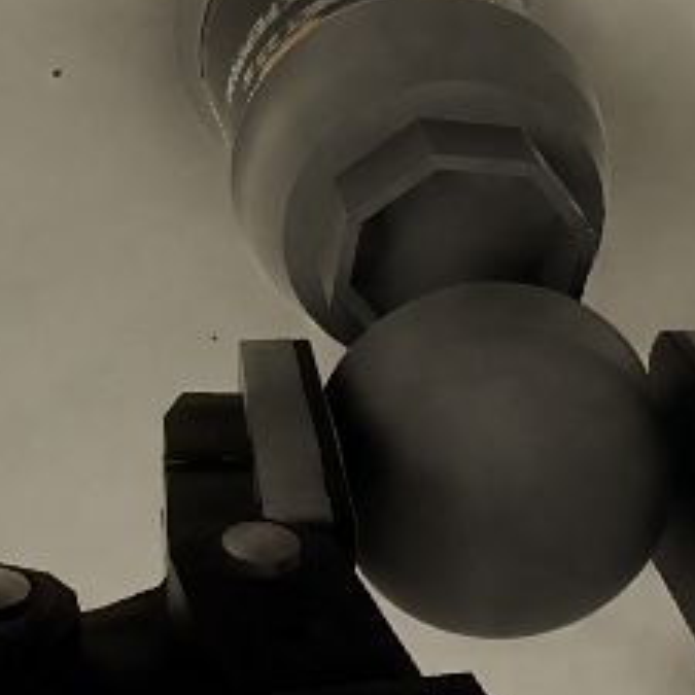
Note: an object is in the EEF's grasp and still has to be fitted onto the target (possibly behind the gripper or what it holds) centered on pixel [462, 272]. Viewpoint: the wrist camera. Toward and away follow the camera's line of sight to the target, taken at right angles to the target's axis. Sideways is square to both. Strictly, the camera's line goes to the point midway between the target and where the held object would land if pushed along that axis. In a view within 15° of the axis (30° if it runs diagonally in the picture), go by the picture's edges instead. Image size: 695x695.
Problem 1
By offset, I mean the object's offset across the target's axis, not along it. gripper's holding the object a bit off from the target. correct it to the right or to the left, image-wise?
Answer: to the right

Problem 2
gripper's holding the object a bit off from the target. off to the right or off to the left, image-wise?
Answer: to the left

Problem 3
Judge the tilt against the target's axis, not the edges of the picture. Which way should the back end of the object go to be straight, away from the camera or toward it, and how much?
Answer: Away from the camera, 7.4 degrees.

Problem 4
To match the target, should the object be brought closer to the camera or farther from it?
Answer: Closer

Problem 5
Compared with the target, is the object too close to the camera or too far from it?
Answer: Too far

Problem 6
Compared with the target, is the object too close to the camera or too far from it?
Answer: Too far
